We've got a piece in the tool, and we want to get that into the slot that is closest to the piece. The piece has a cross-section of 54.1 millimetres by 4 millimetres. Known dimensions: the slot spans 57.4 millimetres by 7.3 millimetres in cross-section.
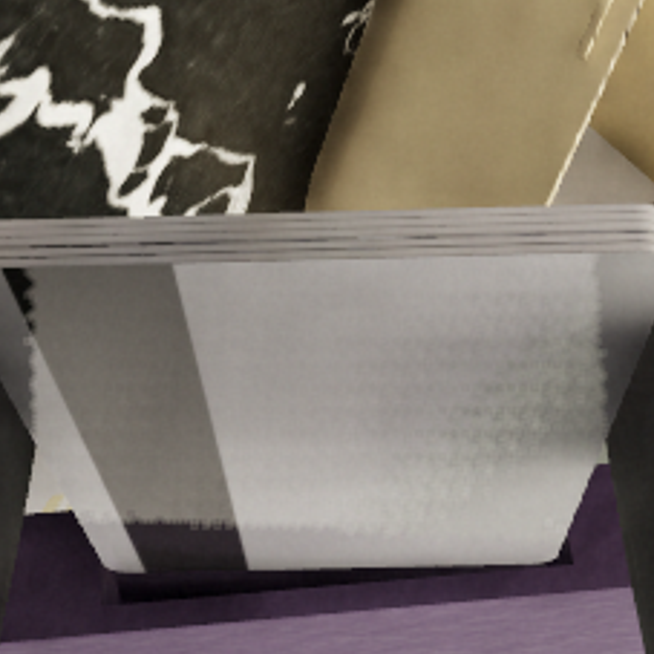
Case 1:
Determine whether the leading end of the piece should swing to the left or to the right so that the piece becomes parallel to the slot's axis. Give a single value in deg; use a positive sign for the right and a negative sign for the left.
0

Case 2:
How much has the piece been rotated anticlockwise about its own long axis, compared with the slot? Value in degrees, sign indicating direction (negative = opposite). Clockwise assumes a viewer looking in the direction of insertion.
-4

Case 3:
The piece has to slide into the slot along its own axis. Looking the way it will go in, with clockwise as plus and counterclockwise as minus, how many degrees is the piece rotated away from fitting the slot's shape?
+4°

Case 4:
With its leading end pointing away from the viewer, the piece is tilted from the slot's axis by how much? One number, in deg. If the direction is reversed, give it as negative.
6

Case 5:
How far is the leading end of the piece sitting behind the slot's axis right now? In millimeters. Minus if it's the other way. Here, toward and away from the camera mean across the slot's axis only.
-0.1

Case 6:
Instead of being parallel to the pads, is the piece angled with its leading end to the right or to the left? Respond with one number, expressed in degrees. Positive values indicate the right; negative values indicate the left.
0

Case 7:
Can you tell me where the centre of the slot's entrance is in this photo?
(336, 556)

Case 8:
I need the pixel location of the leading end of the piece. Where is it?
(330, 552)

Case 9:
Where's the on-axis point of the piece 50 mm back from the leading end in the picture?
(321, 407)

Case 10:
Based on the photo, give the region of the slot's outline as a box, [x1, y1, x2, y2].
[101, 507, 573, 606]

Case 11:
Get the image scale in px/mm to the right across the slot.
8.2

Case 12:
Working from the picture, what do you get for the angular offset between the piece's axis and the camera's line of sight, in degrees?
15°

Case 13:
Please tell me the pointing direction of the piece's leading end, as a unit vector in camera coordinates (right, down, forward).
[0.03, 0.52, 0.85]

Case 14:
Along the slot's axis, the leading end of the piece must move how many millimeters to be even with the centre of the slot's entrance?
1.5 mm

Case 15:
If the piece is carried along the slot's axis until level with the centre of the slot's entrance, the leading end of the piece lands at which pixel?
(331, 556)

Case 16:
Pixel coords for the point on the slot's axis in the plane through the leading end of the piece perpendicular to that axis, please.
(335, 551)

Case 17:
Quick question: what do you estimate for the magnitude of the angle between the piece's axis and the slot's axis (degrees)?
6°
